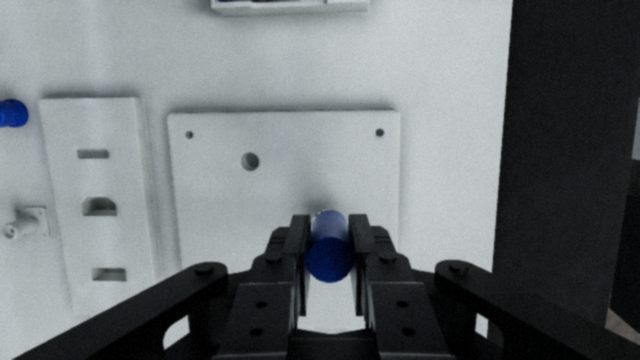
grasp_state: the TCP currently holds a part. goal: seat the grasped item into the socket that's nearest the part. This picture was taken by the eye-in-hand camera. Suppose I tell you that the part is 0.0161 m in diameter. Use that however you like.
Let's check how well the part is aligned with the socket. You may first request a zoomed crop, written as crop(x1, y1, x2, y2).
crop(250, 180, 390, 320)
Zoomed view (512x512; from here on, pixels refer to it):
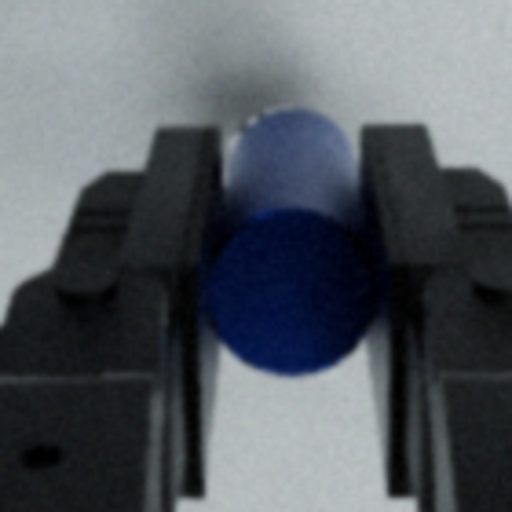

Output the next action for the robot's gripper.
Tilt the part's rear end 2° left and 6° farther from the camera, pivoting on its leading end. Move the part 3.6 mm farther from the camera. Then slide it straight in.

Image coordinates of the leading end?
[293, 170]

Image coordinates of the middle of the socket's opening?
[290, 170]

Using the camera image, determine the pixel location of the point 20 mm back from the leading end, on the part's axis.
[292, 211]

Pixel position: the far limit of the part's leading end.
[280, 231]

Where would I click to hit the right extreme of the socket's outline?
[354, 184]

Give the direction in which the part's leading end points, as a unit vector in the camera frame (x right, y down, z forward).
[0.03, -0.12, 0.99]

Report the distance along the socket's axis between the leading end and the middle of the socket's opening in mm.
10.1 mm

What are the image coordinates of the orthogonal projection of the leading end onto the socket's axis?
[284, 196]

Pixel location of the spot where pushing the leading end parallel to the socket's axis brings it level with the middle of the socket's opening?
[298, 145]

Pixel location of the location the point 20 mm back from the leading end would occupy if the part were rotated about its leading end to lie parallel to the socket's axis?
[281, 227]
